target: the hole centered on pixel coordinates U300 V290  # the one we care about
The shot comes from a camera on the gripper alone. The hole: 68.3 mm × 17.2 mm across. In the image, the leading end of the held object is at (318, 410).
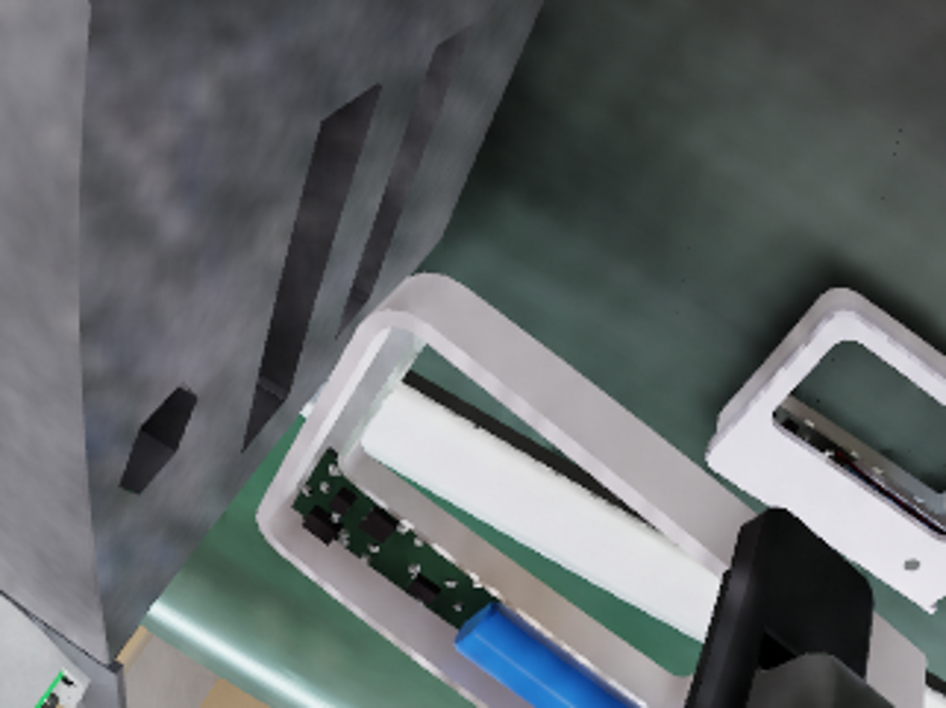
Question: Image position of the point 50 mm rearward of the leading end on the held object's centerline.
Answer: (581, 605)

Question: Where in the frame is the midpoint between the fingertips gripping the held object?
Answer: (665, 621)

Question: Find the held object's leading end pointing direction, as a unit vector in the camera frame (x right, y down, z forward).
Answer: [-0.80, -0.60, 0.00]

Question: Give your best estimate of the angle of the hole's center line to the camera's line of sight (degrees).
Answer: 75°

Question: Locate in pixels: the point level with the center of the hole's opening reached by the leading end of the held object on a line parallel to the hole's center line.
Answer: (252, 372)

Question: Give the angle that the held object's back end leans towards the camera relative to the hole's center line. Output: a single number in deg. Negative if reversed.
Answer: -3

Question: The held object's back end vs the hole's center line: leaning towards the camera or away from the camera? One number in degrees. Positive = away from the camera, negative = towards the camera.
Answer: +3

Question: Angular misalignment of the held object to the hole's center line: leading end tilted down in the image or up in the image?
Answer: up

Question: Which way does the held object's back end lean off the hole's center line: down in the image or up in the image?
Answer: down
